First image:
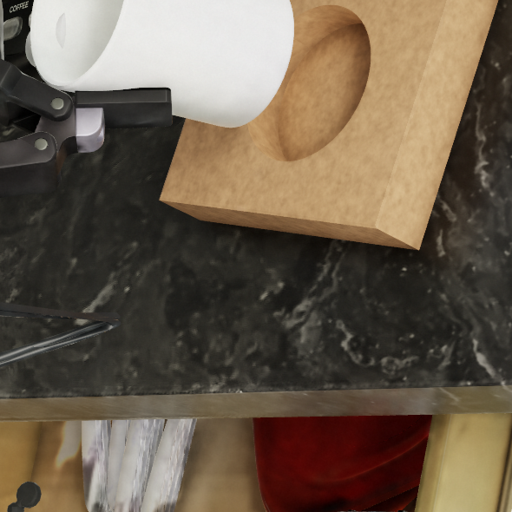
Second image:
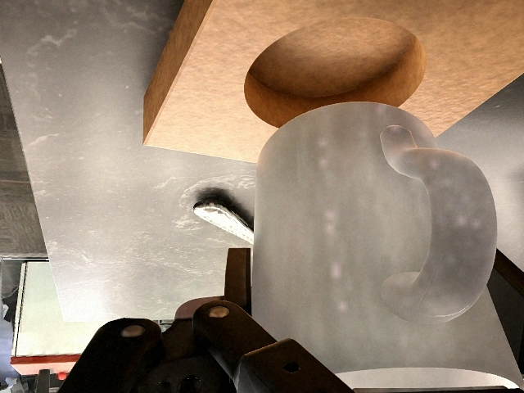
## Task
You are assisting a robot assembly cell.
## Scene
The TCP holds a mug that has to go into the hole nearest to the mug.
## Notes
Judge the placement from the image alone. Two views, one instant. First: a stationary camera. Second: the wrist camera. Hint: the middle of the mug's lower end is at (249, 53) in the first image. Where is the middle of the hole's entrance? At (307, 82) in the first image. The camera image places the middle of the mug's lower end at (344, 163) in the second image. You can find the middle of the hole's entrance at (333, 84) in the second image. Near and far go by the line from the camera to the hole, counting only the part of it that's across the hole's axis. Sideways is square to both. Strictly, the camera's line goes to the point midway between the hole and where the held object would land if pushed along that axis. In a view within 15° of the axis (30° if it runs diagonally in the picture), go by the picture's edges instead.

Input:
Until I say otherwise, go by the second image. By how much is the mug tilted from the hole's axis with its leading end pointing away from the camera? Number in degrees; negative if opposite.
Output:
11
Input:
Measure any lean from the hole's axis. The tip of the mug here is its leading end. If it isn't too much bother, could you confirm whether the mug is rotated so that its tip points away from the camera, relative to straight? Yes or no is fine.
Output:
Yes
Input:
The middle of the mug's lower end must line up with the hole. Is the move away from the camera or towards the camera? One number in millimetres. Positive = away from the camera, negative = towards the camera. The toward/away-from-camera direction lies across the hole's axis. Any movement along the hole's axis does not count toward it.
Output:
0.6
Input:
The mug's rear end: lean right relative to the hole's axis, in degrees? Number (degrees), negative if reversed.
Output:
-1
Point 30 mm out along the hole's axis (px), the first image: (259, 55)
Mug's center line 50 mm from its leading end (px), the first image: (149, 22)
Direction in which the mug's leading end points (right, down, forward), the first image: [0.78, 0.17, 0.60]
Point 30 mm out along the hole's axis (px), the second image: (345, 150)
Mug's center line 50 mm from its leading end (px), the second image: (363, 290)
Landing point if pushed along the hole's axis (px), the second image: (331, 84)
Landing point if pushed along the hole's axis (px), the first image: (306, 85)
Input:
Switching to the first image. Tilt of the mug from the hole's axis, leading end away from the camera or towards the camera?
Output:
Towards
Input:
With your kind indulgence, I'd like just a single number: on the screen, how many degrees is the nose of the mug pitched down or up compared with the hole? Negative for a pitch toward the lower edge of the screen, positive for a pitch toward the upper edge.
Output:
+10°
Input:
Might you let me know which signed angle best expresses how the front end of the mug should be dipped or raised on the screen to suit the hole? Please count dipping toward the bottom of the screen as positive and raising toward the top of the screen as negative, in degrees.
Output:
+10°
